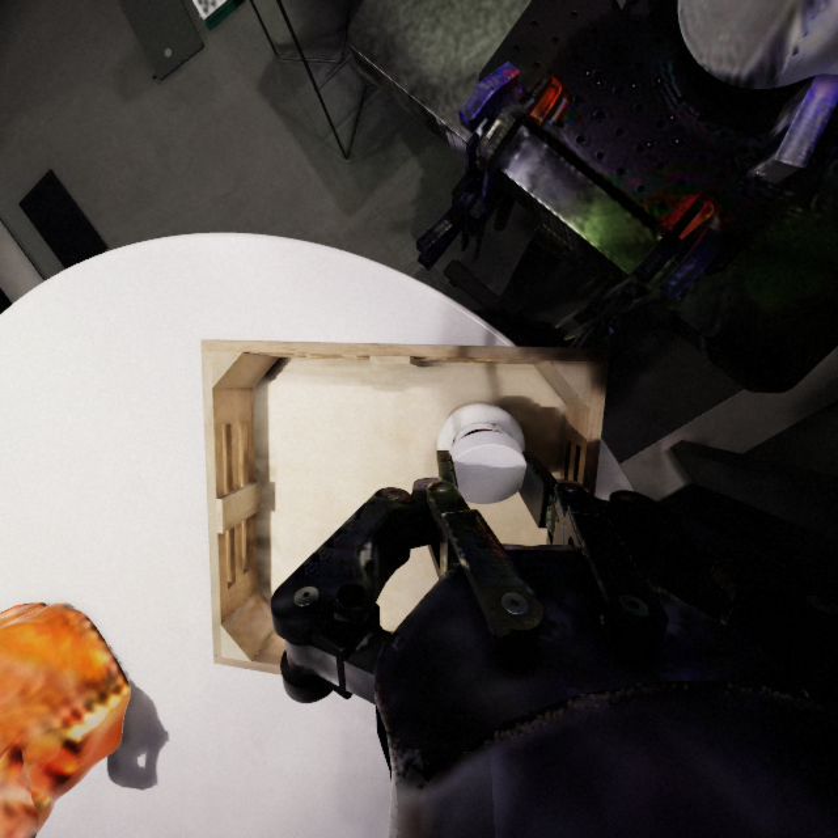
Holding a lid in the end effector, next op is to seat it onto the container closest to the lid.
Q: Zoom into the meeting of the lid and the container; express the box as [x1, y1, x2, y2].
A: [420, 400, 560, 540]
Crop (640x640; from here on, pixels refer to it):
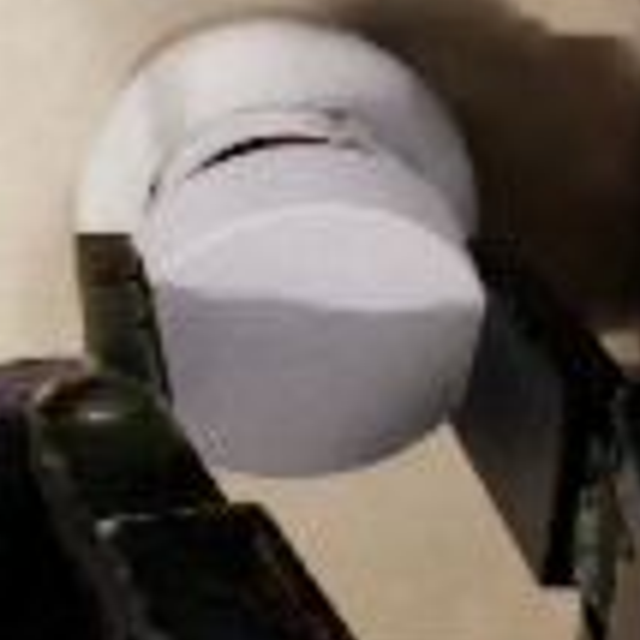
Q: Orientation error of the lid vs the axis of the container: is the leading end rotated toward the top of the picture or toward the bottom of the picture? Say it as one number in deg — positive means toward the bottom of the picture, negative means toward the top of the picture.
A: -25.4
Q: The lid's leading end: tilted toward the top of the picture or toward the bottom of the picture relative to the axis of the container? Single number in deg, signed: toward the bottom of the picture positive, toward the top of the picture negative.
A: -25.4
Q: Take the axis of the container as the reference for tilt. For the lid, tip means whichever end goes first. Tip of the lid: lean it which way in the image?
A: Right
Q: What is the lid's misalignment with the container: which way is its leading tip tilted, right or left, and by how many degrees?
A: Left, 6.5 degrees
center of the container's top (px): (283, 259)
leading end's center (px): (290, 286)
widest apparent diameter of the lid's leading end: 351 px
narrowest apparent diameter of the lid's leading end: 266 px
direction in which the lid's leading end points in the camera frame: [0.01, -0.53, 0.85]
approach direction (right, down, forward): [0.14, -0.11, 0.98]
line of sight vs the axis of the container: 13.4°
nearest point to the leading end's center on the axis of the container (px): (290, 284)
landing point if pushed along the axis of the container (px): (283, 261)
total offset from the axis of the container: 0 mm
